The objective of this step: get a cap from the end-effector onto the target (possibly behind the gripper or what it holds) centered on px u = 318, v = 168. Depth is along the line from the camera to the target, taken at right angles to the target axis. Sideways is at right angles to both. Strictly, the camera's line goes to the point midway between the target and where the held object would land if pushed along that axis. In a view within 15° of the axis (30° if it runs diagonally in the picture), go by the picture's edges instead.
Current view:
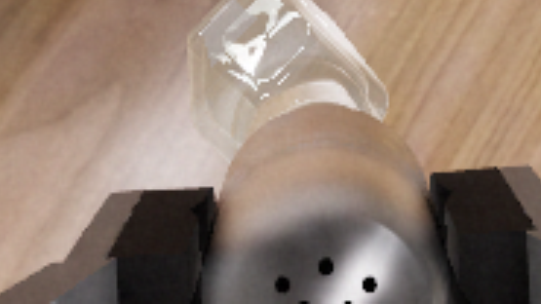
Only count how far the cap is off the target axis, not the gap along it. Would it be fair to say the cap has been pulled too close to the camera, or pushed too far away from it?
pulled
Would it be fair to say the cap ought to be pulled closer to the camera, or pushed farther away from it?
pushed
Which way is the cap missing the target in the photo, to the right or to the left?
It's missing it to the left.
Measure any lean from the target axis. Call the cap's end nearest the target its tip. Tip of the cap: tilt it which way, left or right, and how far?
12° to the left
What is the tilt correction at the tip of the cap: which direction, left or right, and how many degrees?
Left, 12°
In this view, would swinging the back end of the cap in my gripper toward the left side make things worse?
Yes
